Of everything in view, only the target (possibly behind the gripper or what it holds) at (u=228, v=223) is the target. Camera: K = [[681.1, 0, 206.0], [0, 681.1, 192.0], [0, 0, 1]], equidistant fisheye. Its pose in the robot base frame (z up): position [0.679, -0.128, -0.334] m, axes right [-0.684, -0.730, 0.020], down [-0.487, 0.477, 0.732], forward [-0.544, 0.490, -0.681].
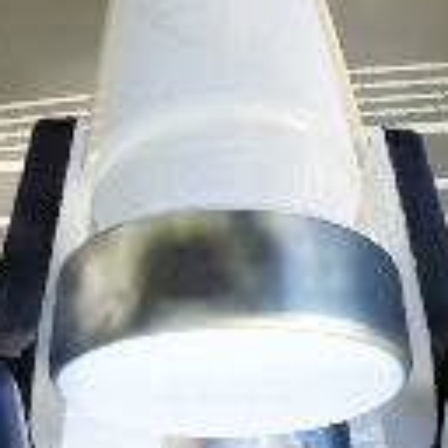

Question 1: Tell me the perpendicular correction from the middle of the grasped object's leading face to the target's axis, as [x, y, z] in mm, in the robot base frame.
[-0.3, -0.4, 0.0]

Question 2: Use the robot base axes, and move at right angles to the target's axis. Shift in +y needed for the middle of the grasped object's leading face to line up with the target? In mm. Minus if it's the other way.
-0.4

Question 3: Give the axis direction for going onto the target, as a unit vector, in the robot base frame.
[0.00, 0.00, -1.00]

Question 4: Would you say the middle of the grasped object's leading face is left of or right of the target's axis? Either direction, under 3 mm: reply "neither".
neither

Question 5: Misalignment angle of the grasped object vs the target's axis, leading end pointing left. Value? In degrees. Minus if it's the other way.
-1

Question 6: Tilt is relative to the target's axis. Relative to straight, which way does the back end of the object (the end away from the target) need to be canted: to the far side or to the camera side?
Camera side

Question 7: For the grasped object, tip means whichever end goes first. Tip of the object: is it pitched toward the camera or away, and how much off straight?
Toward, 9°

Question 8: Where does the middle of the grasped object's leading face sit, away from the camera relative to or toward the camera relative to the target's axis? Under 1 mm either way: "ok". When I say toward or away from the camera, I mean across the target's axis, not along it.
ok
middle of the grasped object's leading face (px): (228, 295)
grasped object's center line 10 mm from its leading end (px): (230, 368)
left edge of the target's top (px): (81, 231)
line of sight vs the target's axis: 50°
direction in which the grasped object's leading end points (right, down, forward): [-0.01, -0.83, 0.56]

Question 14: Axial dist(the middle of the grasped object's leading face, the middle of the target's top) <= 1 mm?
no
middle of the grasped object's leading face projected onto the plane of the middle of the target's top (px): (224, 224)
